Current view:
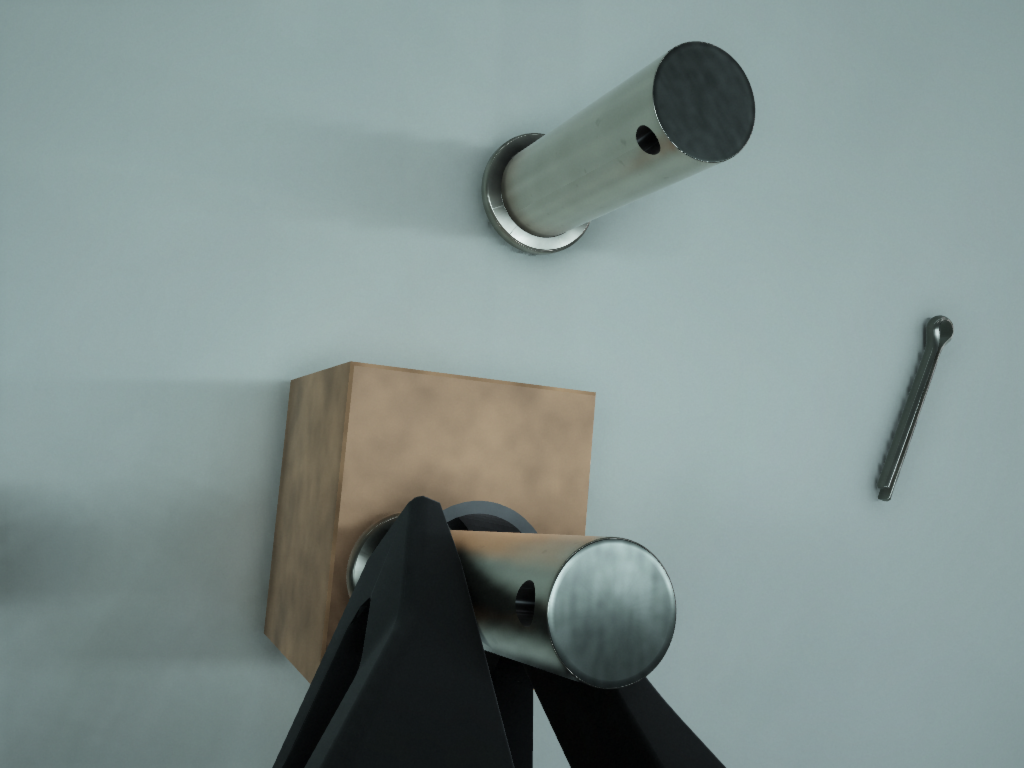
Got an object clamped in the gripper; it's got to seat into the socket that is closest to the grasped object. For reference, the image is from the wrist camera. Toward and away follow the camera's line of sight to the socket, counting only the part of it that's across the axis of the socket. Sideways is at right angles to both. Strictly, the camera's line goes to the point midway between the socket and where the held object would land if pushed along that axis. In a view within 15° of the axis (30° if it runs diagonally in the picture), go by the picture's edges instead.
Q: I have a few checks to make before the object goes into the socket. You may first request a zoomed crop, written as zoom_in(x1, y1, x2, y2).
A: zoom_in(180, 318, 630, 768)
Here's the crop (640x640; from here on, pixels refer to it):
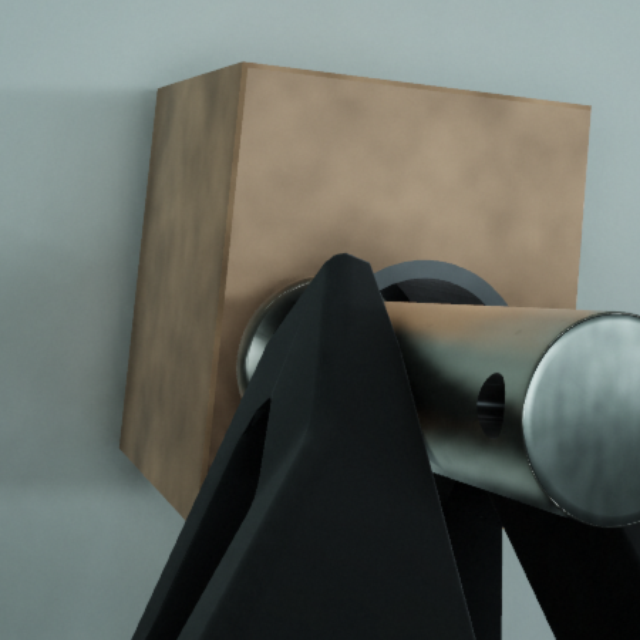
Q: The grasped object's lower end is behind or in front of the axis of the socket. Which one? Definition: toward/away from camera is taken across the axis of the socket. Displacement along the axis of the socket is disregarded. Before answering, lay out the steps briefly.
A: Leading end at (321, 363), socket at (421, 377)
Gap along the axis ≈ 1.5 mm
Pushed straight in, it lands at (316, 362)
Its miss has a component of 103.3 px toward the viewer
Scale that way ≈ 8.71 px/mm
Offset = 103.3 / 8.71 = 11.9 mm
Final answer: in front
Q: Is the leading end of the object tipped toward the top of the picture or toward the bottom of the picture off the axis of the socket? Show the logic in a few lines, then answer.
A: Leading end at (321, 363)
50 mm back along its center line: (529, 402)
If it were straight, that would be at (528, 449)
The difference has a component of 44.1 px toward the top of the picture
At about 14.23 px/mm, that's 44.1 / 14.23 = 3.1 mm
Its tail end leans asin(3.1 / 50) = 4° that way, so its leading end points toward the bottom of the picture
Final answer: down
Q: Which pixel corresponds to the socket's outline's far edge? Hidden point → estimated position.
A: (504, 409)
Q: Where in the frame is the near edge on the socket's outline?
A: (334, 343)
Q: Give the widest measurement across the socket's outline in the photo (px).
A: 201 px
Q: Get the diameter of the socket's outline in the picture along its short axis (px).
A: 181 px
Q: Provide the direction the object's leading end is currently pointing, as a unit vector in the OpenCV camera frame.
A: [-0.40, 0.12, 0.91]
